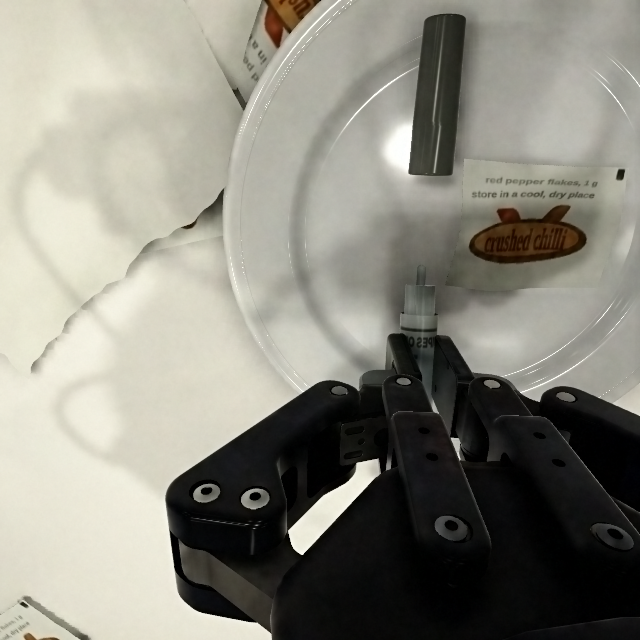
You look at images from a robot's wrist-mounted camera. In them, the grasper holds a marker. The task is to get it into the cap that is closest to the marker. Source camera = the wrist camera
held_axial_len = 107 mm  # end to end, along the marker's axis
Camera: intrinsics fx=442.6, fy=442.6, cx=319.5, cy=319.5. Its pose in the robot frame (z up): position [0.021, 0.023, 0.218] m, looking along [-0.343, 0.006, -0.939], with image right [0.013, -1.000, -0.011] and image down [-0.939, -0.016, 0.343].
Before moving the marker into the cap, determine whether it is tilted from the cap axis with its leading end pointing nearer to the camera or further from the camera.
further

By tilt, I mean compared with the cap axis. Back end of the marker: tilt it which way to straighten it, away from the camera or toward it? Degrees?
Away from the camera, 13°

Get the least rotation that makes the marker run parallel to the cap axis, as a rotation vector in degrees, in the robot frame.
[0, -13, 1]

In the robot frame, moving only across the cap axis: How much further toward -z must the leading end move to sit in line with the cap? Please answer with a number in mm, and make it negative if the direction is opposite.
-2.8

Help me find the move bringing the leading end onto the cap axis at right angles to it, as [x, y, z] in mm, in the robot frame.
[0.0, 0.7, 2.8]

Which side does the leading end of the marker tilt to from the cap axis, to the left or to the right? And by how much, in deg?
left, 2 deg

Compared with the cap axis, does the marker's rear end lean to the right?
yes
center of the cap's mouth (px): (430, 174)
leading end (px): (421, 264)
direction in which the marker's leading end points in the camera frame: [0.02, -0.99, -0.13]
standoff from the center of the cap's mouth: 32.1 mm
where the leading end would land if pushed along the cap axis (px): (430, 174)
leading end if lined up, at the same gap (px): (421, 266)
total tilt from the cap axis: 13 deg
